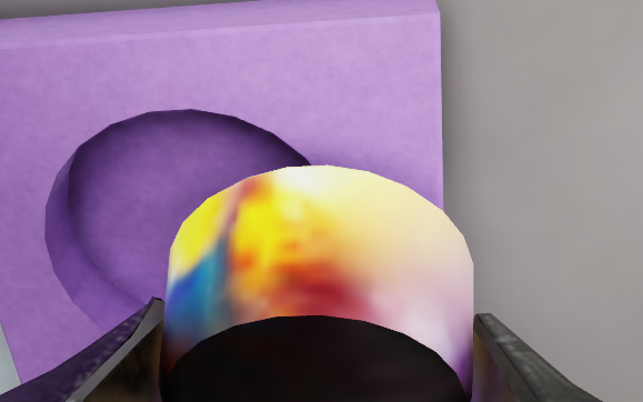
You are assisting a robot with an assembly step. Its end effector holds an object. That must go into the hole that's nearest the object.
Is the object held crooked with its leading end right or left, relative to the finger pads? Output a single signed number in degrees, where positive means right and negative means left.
0

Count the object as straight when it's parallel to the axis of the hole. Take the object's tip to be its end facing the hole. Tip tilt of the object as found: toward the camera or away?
As found, the tip is tilted 13° toward the camera.

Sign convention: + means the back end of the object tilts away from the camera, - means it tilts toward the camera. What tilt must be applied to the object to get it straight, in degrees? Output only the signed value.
-13
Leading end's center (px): [321, 271]
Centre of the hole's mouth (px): [196, 247]
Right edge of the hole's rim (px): [343, 271]
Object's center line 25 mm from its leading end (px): [316, 385]
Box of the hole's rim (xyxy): [44, 108, 345, 363]
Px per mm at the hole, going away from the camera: 4.3
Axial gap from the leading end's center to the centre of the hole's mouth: 7.4 mm
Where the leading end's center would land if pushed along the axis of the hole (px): [322, 250]
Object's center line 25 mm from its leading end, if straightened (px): [317, 360]
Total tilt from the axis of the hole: 13°
